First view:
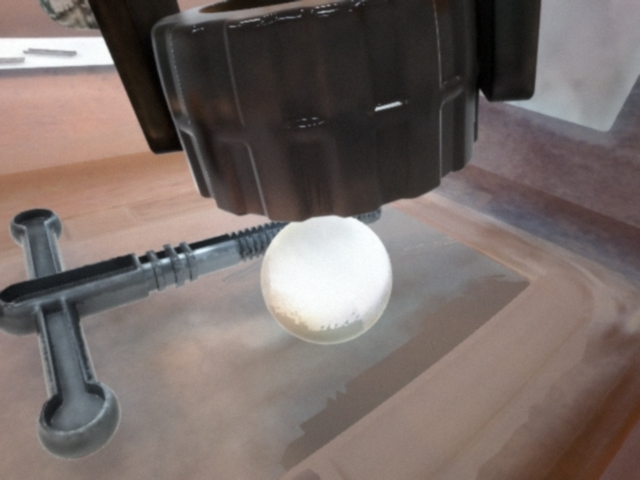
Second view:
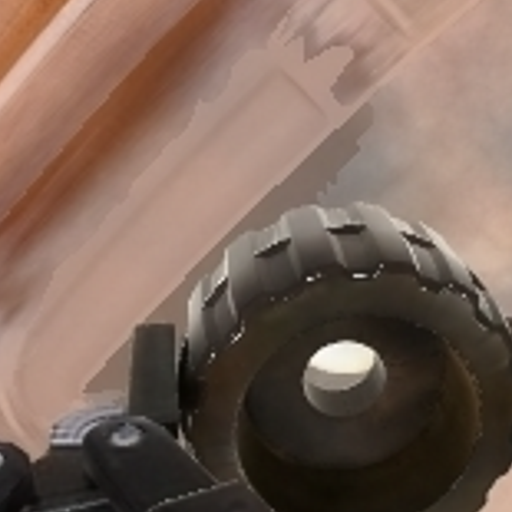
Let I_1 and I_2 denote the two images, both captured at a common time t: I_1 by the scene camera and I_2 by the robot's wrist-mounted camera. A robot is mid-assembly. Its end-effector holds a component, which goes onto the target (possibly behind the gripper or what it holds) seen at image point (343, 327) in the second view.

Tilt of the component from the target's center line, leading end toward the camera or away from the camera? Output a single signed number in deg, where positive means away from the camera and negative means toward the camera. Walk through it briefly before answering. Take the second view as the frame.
Leading end at (335, 353)
30 mm back along its center line: (359, 427)
If it were straight, that would be at (330, 433)
The difference has a component of 7.0 px toward the camera
At about 5.19 px/mm, that's 7.0 / 5.19 = 1.3 mm
Its rear end leans asin(1.3 / 30) = 2° that way, so its leading end points away from the camera
Answer: 2
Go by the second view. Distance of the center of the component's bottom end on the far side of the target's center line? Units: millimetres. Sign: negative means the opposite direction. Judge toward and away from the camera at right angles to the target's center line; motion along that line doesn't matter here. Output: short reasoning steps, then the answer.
The second view: leading end at (335, 353), target at (343, 327)
The first view: leading end at (332, 150), target at (327, 222)
Let g be the gap along the axis, d the offset away from the second view's camera, and s the offset to the right in the second view
s ≈ -1.2 mm
In the second view it looks 5.2 mm out along the axis: 0.41 g + 0.91 d + 0.01 s = 5.2
In the first view it looks 16.0 mm out along the axis: 0.86 g + 0.51 d + 0.06 s = 16.0
Solving: g = 20.9 mm, d = -3.7 mm
Answer: -3.7
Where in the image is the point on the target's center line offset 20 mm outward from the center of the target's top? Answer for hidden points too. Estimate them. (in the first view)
(328, 148)
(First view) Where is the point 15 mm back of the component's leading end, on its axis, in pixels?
(321, 82)
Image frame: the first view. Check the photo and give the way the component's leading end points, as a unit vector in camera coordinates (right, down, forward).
[0.16, 0.82, 0.56]
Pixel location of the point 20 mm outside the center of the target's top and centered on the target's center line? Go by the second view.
(341, 369)
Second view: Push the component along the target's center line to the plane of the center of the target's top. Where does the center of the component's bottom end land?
(338, 311)
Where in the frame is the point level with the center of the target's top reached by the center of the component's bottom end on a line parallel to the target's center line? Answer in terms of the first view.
(330, 229)
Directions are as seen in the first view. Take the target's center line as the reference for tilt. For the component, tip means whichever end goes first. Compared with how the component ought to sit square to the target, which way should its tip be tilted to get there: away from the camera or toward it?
Toward it
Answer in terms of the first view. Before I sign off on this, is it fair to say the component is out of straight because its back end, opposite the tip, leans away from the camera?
No
